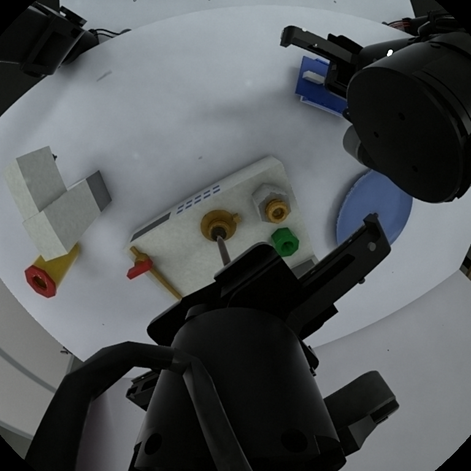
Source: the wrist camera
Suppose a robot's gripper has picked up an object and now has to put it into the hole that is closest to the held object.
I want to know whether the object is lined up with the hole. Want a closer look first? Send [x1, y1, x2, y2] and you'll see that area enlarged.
[160, 210, 260, 310]
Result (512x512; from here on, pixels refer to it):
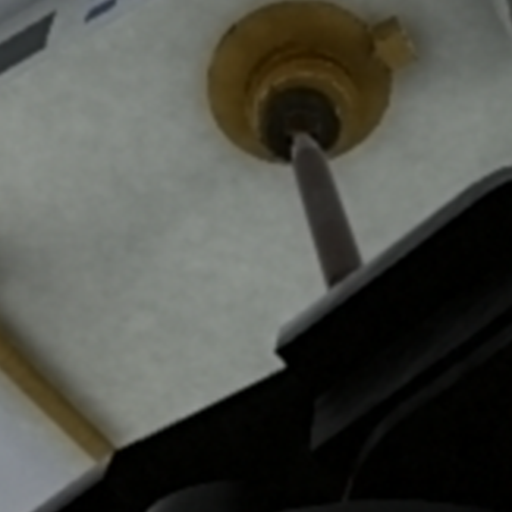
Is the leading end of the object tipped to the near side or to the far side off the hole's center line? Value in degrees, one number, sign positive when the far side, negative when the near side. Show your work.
If it were straight, the object would be seen about 32° from end-on
It's seen about 28° from end-on
Its rear end leans 32 - 28 = 4° to the near side, so its leading end points to the far side
Final answer: 4
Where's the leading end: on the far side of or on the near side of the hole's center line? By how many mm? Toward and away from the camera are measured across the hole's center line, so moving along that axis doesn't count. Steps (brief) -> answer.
Leading end at [302, 140], hole at [301, 132]
Gap along the axis ≈ 2.4 mm
Pushed straight in, it lands at [301, 134]
Its miss has a component of 2.0 px to the far side
Scale that way ≈ 3.84 px/mm
Offset = 2.0 / 3.84 = 0.5 mm
Final answer: 0.5 mm to the far side
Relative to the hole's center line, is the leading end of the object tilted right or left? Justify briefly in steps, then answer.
Leading end at [302, 140]
50 mm back along its center line: [341, 263]
If it were straight, that would be at [321, 286]
The difference has a component of 22.7 px right
At about 5.55 px/mm, that's 22.7 / 5.55 = 4.1 mm
Its rear end leans asin(4.1 / 50) = 5° that way, so its leading end points left
Final answer: left
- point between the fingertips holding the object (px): [374, 341]
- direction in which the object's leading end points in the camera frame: [-0.21, -0.44, 0.88]
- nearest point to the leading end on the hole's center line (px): [301, 138]
